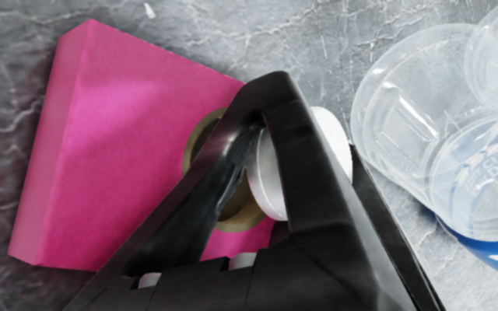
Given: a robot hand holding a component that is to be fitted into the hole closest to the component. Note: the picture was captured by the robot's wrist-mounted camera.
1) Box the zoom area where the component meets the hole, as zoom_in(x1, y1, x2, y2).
zoom_in(160, 70, 380, 290)
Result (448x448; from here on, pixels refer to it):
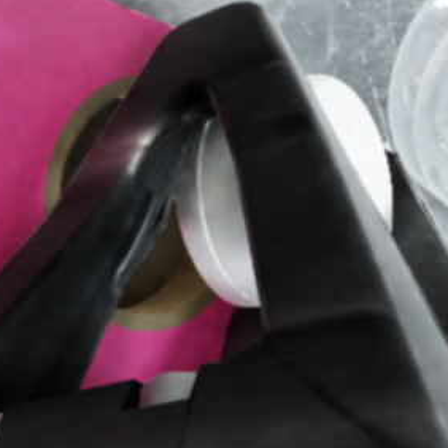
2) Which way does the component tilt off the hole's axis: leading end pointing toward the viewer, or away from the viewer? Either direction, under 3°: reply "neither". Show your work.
If it were straight, the component would be seen about 42° from end-on
It's seen about 56° from end-on
Its rear end leans 56 - 42 = 14° away from the viewer, so its leading end points toward the viewer
Final answer: toward
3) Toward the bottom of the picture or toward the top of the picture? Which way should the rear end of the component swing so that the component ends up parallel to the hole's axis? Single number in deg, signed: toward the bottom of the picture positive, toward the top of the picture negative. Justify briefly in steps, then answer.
Leading end at [239, 198]
10 mm back along its center line: [302, 189]
If it were straight, that would be at [291, 197]
The difference has a component of 7.1 px toward the top of the picture
At about 7.61 px/mm, that's 7.1 / 7.61 = 0.9 mm
Its rear end leans asin(0.9 / 10) = 5° that way, so its leading end points toward the bottom of the picture
Final answer: +5
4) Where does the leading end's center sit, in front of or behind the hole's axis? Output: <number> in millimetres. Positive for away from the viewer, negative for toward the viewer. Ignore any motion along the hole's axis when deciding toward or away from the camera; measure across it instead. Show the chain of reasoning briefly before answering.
Leading end at [239, 198], hole at [154, 202]
Gap along the axis ≈ 10.4 mm
Pushed straight in, it lands at [191, 199]
Its miss has a component of 36.6 px away from the viewer
Scale that way ≈ 5.44 px/mm
Offset = 36.6 / 5.44 = 6.7 mm
Final answer: +6.7
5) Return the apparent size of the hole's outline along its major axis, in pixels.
224 px
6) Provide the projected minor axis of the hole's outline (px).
177 px
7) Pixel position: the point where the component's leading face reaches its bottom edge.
[251, 306]
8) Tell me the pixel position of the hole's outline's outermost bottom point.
[157, 314]
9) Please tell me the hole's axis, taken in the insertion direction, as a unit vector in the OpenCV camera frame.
[-0.63, 0.04, 0.77]
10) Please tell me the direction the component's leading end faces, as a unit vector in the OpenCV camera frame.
[-0.79, 0.13, 0.59]
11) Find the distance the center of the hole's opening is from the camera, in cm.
14.8 cm
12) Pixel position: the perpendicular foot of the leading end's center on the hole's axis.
[202, 201]
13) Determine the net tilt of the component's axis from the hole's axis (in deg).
15°
